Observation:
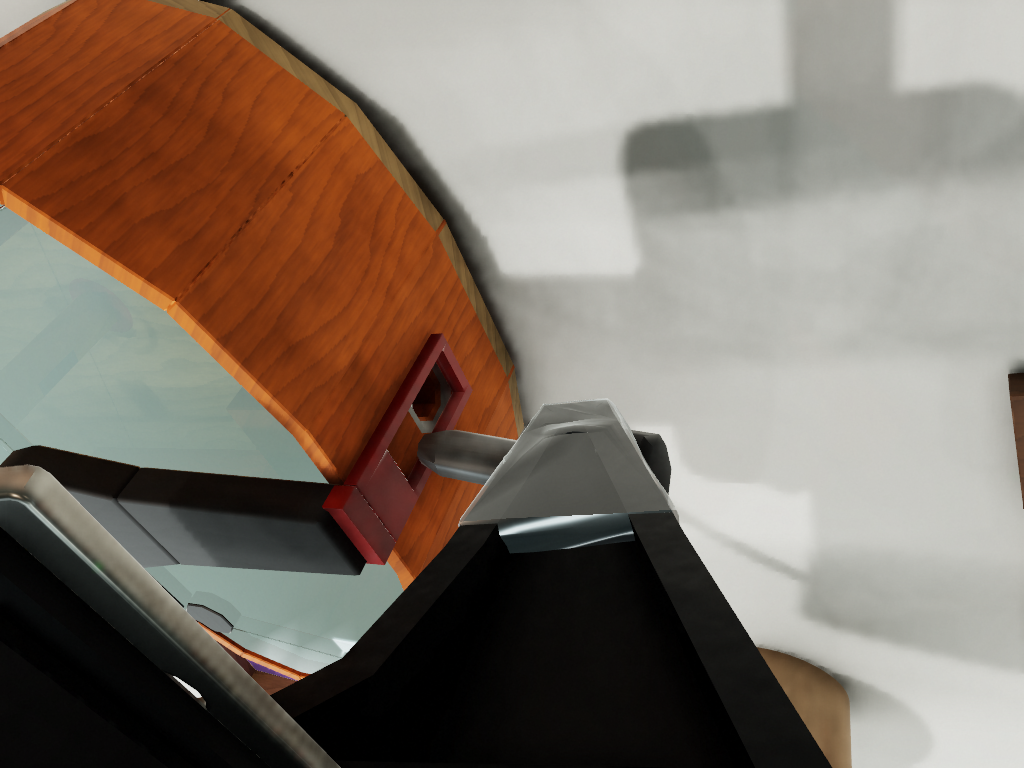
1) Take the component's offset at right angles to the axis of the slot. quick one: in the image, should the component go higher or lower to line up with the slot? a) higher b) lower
a

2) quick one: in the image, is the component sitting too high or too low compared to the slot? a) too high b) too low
b

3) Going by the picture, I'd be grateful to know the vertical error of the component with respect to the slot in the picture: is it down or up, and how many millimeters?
Down, 5 mm

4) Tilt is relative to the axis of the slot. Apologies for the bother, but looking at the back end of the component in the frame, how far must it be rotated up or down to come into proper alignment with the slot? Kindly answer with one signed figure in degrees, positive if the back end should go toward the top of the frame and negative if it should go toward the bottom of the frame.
+8.7°

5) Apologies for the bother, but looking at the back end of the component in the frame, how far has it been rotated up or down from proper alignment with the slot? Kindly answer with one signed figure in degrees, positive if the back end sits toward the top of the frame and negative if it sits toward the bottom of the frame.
-8.7°

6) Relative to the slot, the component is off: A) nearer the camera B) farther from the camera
A

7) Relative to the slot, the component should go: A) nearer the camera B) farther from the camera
B
